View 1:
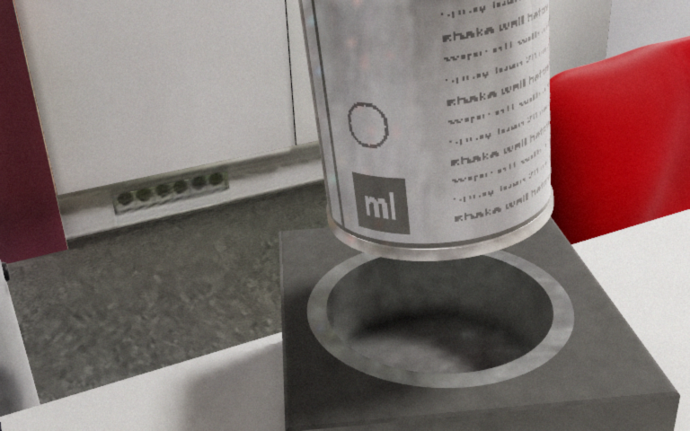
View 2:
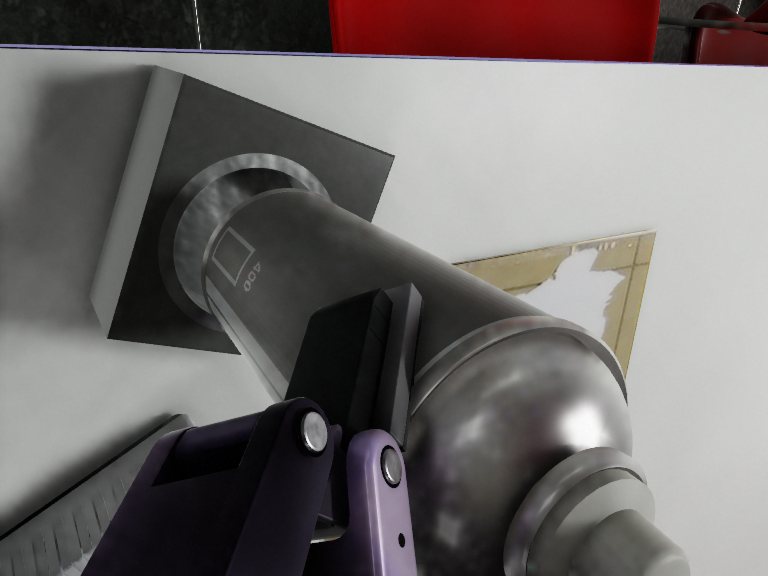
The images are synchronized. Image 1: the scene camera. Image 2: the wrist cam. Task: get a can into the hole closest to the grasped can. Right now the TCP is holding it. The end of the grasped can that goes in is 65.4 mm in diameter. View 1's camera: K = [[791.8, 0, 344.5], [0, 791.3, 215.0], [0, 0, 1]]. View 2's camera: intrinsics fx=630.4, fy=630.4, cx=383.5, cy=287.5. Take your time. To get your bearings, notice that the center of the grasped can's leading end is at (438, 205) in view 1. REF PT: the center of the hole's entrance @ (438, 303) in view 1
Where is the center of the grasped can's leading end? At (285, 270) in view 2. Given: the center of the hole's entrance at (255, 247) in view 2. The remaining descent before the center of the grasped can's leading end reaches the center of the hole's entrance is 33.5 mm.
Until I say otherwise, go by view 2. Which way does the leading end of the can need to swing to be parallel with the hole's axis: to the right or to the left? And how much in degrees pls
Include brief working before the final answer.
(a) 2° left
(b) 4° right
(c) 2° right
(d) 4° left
Leading end at (285, 270)
50 mm back along its center line: (335, 315)
If it were straight, that would be at (344, 319)
The difference has a component of 8.8 px to the left
At about 2.79 px/mm, that's 8.8 / 2.79 = 3.2 mm
Its rear end leans asin(3.2 / 50) = 4° that way, so its leading end points to the right
Final answer: d

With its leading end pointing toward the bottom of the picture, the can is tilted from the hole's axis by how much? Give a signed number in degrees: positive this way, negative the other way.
3
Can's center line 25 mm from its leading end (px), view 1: (432, 125)
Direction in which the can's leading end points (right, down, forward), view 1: [0.12, 0.89, 0.43]
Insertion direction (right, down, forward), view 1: [0.04, 0.89, 0.45]
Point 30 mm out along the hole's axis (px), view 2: (281, 269)
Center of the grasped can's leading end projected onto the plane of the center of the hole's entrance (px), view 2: (255, 245)
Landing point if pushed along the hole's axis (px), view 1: (437, 302)
